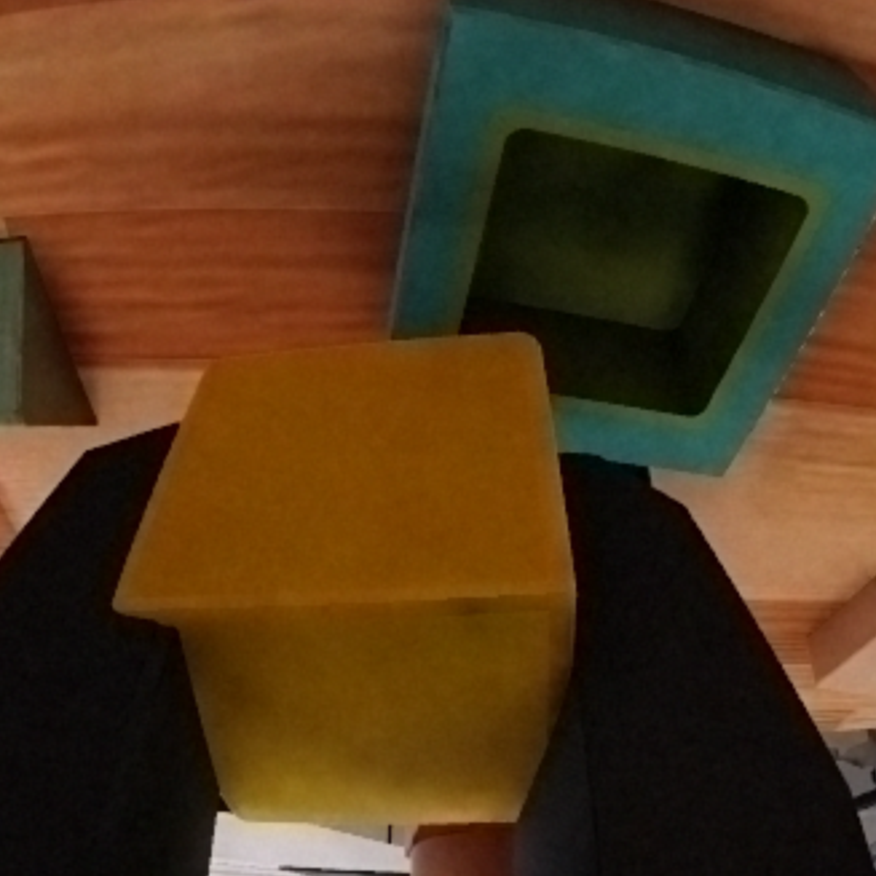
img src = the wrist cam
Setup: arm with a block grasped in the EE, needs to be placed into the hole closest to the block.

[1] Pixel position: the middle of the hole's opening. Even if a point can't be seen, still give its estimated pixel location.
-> [622, 291]

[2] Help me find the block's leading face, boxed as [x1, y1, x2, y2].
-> [202, 325, 544, 583]

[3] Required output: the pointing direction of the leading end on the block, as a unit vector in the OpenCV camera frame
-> [0.03, -0.68, 0.73]

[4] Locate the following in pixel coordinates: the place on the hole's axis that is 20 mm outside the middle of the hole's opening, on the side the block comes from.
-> [651, 418]

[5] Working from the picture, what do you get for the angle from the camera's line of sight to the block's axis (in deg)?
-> 40

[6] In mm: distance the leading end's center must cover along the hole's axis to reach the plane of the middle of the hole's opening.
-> 22.7 mm

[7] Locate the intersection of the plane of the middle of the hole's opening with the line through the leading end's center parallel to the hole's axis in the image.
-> [402, 322]

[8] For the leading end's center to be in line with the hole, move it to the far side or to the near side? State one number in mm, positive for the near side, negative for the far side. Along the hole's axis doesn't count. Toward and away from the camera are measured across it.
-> 2.6

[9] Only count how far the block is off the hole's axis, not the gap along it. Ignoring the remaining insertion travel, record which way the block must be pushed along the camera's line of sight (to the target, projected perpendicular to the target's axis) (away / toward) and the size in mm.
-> Toward, 2.6 mm

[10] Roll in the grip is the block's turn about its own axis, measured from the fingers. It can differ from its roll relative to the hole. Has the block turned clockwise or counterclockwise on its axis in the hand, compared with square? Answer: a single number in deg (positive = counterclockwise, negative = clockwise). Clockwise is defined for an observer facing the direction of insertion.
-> 11

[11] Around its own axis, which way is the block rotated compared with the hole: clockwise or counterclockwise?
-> Counterclockwise

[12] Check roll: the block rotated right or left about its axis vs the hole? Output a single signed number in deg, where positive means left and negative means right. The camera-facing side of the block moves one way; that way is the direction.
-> 16

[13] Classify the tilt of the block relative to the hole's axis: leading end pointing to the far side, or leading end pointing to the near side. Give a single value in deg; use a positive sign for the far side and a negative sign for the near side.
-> 8

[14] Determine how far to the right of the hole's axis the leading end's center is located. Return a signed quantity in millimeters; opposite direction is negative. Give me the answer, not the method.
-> -24.9
